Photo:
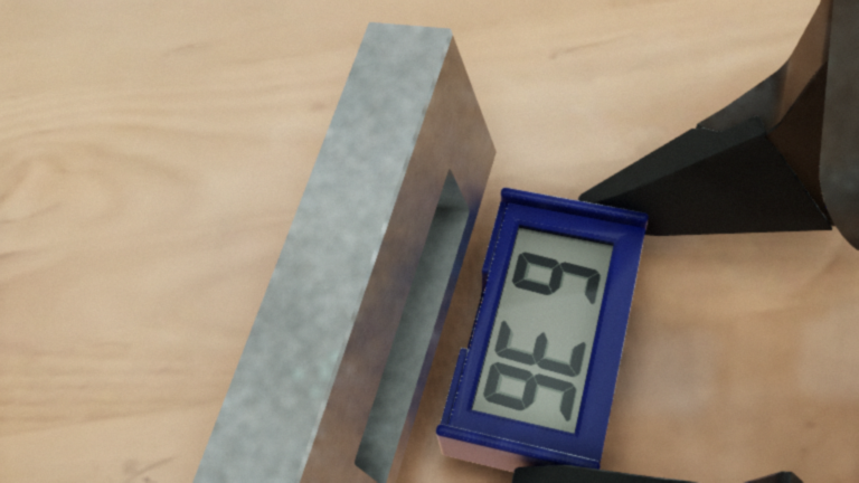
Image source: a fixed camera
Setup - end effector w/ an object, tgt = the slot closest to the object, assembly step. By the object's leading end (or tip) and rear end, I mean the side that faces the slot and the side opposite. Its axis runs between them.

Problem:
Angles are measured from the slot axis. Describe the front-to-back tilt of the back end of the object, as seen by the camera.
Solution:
Leaning away from the camera
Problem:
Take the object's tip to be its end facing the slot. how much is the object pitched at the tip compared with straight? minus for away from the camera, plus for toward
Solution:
+9°
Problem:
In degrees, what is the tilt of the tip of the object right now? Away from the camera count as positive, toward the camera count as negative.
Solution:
-9°
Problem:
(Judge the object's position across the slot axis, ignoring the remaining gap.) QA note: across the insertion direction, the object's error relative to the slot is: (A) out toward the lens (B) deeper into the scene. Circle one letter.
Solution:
B
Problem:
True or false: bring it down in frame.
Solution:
True
